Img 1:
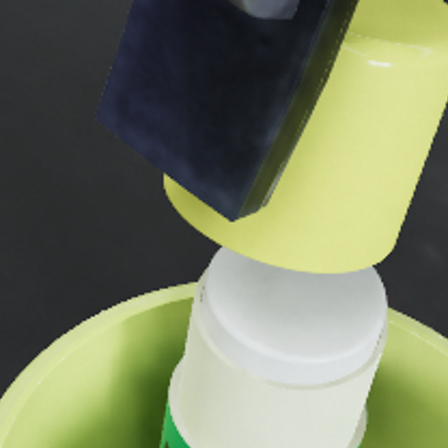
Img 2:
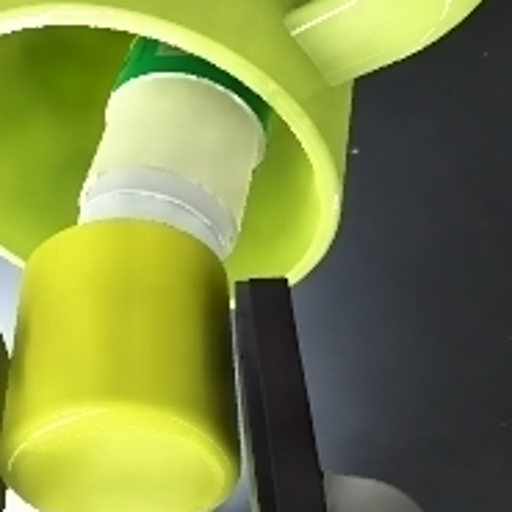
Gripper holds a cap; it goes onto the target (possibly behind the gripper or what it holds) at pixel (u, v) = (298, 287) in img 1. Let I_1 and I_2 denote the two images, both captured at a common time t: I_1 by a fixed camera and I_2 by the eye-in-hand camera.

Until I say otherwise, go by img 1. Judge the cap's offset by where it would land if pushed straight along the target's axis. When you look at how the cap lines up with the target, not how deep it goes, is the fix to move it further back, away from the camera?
No
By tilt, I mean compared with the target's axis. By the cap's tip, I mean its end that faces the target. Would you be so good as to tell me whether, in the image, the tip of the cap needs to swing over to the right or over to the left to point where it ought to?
It needs to swing 4° over to the right.
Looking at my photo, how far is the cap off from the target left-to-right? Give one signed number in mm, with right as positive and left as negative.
-4.6 mm
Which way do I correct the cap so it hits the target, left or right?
right
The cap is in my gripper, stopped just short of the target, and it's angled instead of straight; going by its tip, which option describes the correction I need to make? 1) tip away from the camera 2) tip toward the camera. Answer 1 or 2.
1
